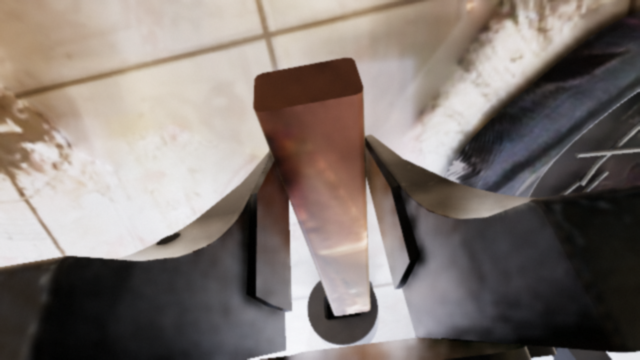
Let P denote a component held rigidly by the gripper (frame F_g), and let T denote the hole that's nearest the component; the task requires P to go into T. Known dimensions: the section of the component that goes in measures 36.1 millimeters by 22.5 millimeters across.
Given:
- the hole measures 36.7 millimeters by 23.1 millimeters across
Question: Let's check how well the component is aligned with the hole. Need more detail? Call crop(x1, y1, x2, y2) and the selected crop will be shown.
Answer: crop(280, 230, 400, 350)
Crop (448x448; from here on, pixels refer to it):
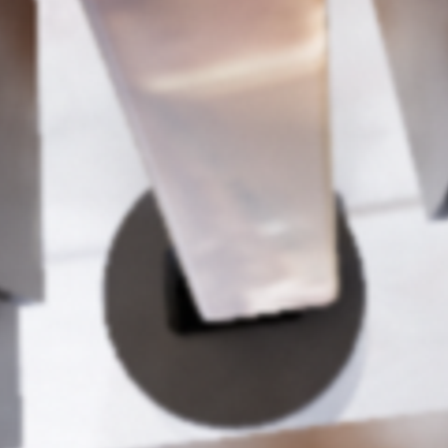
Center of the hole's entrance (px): (231, 283)
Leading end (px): (262, 267)
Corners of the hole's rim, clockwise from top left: (161, 249), (292, 231), (305, 319), (168, 337)
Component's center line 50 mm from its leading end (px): (249, 202)
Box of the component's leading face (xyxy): [188, 214, 340, 323]
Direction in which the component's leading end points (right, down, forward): [0.14, 0.60, 0.79]
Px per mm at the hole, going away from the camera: 3.8

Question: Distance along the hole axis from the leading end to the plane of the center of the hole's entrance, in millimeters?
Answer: Unclear at this size: about 0 to 24 mm. A closer look would help.
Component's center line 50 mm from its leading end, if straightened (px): (243, 200)
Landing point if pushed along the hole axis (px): (267, 283)

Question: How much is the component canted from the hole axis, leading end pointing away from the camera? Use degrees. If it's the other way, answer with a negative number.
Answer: 1

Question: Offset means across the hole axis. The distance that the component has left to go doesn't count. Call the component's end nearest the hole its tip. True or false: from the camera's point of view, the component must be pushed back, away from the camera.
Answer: True

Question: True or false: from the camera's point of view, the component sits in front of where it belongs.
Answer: True

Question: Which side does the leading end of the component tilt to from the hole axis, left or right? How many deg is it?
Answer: Left, 1 deg

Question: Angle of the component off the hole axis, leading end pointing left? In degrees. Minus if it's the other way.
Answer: 1
